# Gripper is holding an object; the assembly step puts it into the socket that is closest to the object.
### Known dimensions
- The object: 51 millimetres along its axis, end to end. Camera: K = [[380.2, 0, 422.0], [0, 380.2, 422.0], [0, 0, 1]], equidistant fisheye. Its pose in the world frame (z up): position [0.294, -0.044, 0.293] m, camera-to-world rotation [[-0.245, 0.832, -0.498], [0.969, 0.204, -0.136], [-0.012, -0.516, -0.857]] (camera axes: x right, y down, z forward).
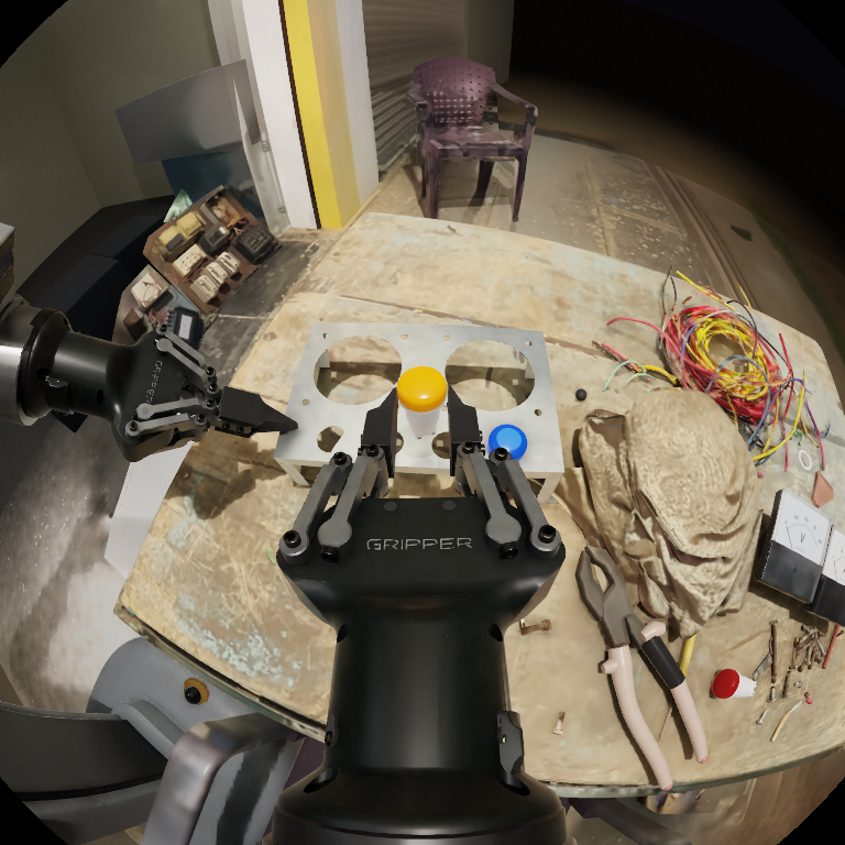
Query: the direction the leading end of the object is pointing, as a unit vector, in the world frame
[0.03, 0.02, -1.00]
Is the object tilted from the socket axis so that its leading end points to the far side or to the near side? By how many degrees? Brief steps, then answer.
If it were straight, the object would be seen about 30° from end-on
It's seen about 32° from end-on
Its upper end leans 32 - 30 = 2° to the far side, so its leading end points to the near side
So: 2° to the near side
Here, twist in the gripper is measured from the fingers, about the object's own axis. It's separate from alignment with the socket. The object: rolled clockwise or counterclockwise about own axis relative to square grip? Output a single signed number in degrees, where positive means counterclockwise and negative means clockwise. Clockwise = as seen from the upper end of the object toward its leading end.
+20
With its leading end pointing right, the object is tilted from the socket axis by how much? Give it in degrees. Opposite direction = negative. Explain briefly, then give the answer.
Leading end at (423, 431)
50 mm back along its center line: (421, 381)
If it were straight, that would be at (422, 384)
The difference has a component of 1.2 px left
At about 1.88 px/mm, that's 1.2 / 1.88 = 0.6 mm
Its upper end leans asin(0.6 / 50) = 1° that way, so its leading end points right
So: +1
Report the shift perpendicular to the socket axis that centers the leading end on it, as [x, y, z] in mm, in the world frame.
[-4.0, 15.7, 0.0]
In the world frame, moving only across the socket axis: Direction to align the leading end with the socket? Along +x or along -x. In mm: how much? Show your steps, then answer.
Move right ≈ 16.1 mm, along [-0.20, 0.98, 0.00]
Move to the far side ≈ 0.9 mm, along [-0.98, -0.20, 0.00]
x: 16.1 × -0.2 + 0.9 × -0.98 = -4.1 mm
So: 4.1 mm -x
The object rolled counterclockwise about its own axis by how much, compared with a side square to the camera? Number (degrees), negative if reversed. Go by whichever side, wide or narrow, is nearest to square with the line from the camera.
+18
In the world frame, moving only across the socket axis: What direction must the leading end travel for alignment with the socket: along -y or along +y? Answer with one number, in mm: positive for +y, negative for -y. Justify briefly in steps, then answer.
Move right ≈ 16.1 mm, along [-0.20, 0.98, 0.00]
Move to the far side ≈ 0.9 mm, along [-0.98, -0.20, 0.00]
y: 16.1 × 0.98 + 0.9 × -0.2 = 15.6 mm
So: +15.6
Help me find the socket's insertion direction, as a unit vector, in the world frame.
[0.00, 0.00, -1.00]
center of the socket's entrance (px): (447, 445)
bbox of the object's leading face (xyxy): [410, 420, 436, 441]
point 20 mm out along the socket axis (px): (448, 430)
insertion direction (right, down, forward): [0.01, 0.52, 0.86]
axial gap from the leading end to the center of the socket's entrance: 19.7 mm
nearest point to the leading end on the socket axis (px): (448, 430)
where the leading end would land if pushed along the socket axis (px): (423, 445)
